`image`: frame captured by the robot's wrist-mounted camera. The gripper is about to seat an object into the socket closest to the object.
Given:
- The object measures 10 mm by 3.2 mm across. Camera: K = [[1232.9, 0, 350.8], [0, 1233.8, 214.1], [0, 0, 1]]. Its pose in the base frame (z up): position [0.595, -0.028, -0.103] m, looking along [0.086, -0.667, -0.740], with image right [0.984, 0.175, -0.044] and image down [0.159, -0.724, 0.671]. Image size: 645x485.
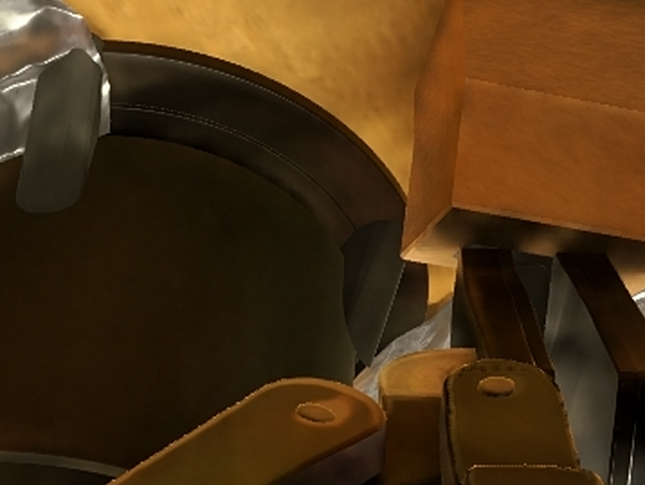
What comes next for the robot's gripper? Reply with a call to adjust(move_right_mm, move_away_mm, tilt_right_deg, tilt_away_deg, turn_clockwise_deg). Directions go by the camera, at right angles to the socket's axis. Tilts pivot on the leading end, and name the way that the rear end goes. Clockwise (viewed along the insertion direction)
adjust(-0.5, 0.0, -6, 0, 19)
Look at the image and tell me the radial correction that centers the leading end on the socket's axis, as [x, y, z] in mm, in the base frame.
[-0.5, -0.1, -0.1]
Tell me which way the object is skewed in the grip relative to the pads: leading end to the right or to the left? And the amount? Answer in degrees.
Can't tell exactly from this view: somewhere between 22.0 degrees left and 9.0 degrees right. A closer look or another angle would help.
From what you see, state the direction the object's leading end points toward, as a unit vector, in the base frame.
[-0.11, 0.51, -0.85]
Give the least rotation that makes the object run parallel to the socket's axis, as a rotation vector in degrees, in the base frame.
[1, -5, -3]
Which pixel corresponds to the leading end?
[521, 264]
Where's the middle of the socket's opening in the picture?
[518, 260]
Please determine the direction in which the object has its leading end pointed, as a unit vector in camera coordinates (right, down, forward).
[0.02, -0.96, 0.28]
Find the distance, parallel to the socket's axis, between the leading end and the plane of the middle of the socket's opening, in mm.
0.5 mm
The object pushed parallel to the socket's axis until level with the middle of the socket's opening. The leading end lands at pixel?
[522, 260]
